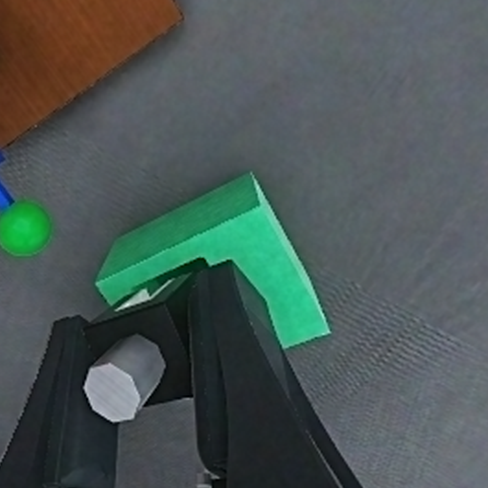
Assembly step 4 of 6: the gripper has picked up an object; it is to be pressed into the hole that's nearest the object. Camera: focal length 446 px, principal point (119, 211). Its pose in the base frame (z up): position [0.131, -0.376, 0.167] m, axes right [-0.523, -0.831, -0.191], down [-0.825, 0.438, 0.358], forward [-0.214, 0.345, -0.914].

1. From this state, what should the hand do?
Swing the object's tail end 15° right and 10° away from the camera, pivoting on its leading end. Roll it 2° counterclockwise, as seen from its tail end. Move the object 2.6 mm right and 0.7 mm towards the camera. Then guide it straight in.

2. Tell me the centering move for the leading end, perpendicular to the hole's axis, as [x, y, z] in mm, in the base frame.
[-0.9, -2.5, 0.0]

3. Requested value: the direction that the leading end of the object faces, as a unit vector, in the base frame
[-0.29, -0.11, -0.95]

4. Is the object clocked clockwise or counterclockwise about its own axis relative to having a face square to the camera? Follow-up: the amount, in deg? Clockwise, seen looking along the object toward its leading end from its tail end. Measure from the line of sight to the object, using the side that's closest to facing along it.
Clockwise, 28°
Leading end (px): (174, 319)
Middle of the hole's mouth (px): (184, 303)
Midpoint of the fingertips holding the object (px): (152, 311)
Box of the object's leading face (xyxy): [123, 269, 230, 366]
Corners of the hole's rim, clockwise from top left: (129, 288), (203, 255), (241, 318), (167, 347)
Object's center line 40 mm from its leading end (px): (123, 379)
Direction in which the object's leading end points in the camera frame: [0.43, -0.15, 0.89]
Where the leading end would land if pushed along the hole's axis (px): (176, 304)
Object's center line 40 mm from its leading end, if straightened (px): (162, 414)
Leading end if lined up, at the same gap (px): (182, 319)
